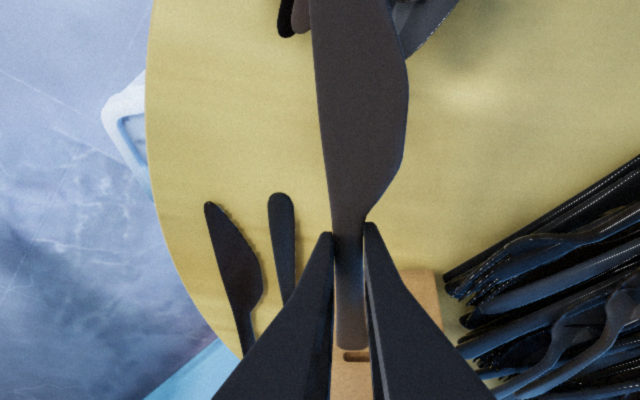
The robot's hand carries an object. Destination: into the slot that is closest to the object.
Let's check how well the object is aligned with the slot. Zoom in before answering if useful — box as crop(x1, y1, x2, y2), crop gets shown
crop(290, 260, 430, 400)
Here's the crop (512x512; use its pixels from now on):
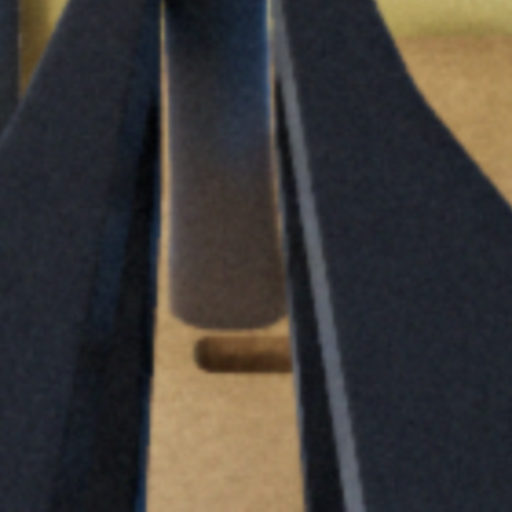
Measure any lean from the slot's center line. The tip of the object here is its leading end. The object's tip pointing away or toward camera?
away
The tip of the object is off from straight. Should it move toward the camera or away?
toward
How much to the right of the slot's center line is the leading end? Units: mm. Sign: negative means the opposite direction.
-3
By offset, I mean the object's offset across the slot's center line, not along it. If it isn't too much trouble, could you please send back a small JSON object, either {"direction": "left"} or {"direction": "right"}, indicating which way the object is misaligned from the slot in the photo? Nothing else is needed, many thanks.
{"direction": "left"}
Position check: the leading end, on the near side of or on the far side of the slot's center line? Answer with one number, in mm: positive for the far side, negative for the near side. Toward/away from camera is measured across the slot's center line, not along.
0
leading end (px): [230, 314]
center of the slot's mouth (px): [256, 354]
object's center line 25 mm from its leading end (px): [226, 199]
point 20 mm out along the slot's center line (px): [255, 262]
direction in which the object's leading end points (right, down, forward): [0.07, 0.69, 0.72]
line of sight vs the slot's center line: 28 degrees
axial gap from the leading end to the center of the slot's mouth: 9 mm
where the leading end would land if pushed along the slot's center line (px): [231, 352]
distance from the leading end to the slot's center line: 3 mm
